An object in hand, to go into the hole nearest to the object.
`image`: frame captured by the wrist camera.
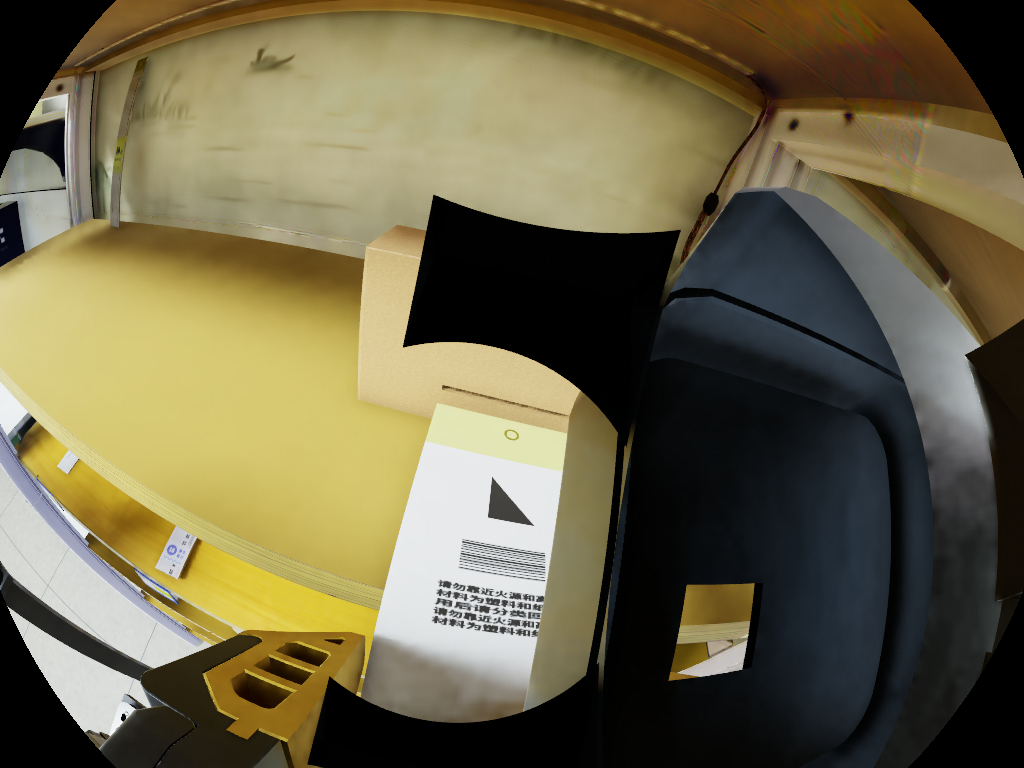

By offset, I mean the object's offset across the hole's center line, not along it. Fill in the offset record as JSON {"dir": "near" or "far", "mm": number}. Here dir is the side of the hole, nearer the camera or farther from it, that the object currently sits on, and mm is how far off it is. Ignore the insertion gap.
{"dir": "near", "mm": 2.6}

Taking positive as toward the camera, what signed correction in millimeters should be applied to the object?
-2.6 mm
